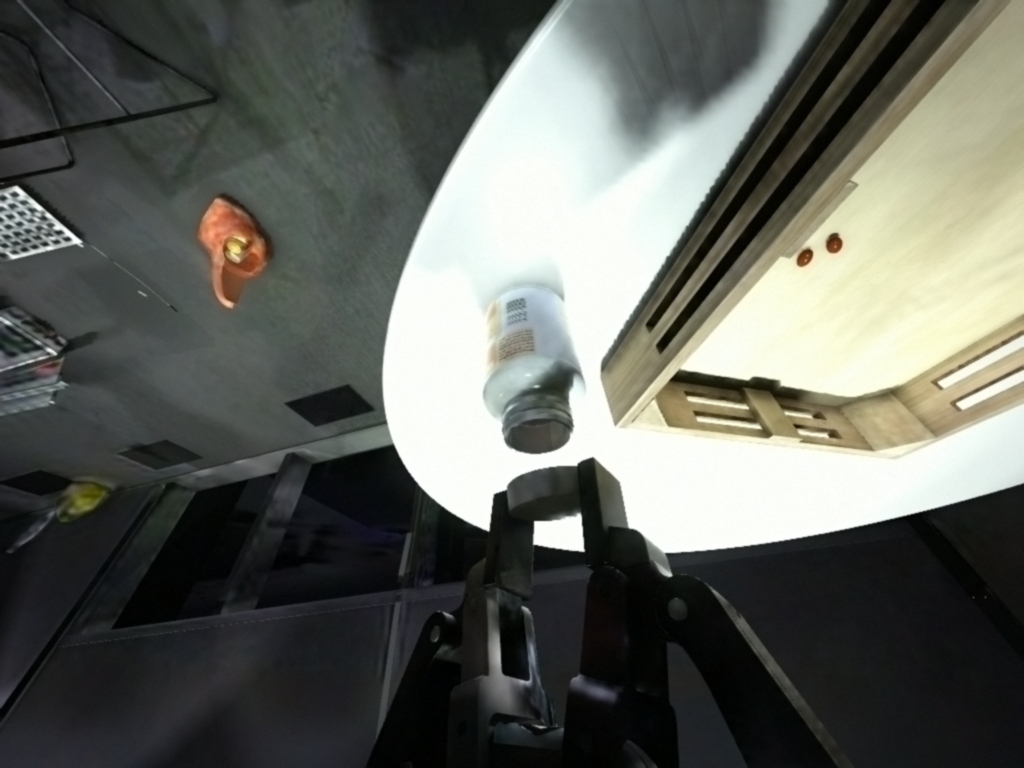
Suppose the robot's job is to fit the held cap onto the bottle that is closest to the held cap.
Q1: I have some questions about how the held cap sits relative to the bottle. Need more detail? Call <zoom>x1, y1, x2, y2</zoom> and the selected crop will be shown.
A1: <zoom>450, 360, 610, 520</zoom>
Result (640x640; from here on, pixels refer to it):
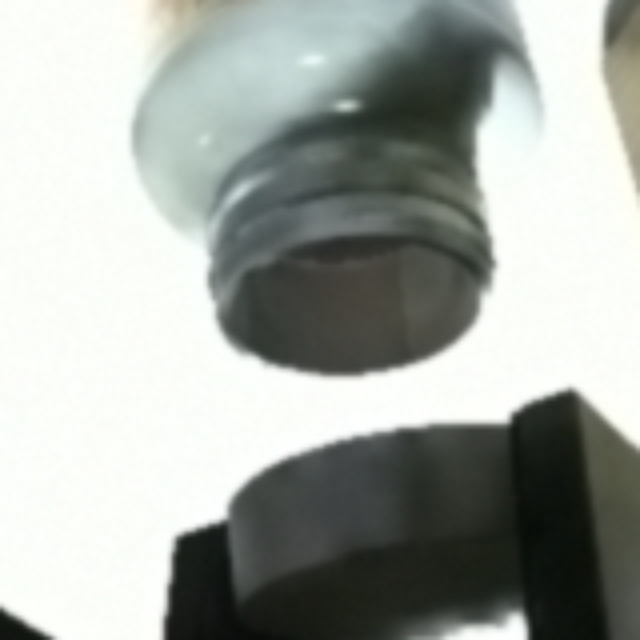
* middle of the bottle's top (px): [355, 313]
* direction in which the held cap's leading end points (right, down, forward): [-0.09, -0.81, 0.57]
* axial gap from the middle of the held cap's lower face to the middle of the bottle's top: 27 mm
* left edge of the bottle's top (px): [216, 327]
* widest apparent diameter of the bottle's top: 280 px
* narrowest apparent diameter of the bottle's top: 148 px
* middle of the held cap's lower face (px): [414, 493]

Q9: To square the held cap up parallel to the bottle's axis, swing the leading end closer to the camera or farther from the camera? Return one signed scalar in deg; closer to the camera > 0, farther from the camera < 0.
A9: -6

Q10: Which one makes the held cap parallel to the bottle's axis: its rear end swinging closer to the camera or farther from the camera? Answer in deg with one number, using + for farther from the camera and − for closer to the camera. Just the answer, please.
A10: -6

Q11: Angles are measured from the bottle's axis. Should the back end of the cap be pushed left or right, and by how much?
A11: Left, 2°

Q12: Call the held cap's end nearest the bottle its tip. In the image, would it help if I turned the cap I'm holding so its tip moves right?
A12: Yes
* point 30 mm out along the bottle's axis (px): [380, 550]

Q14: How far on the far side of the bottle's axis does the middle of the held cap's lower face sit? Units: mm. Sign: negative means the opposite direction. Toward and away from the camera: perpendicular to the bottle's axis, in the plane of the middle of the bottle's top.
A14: -7

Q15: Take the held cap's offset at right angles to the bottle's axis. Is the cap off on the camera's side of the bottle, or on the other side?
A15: the camera's side
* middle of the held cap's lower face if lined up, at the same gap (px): [377, 522]
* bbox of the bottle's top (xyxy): [216, 233, 495, 381]
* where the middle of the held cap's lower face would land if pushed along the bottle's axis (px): [387, 280]
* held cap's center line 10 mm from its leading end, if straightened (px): [426, 586]
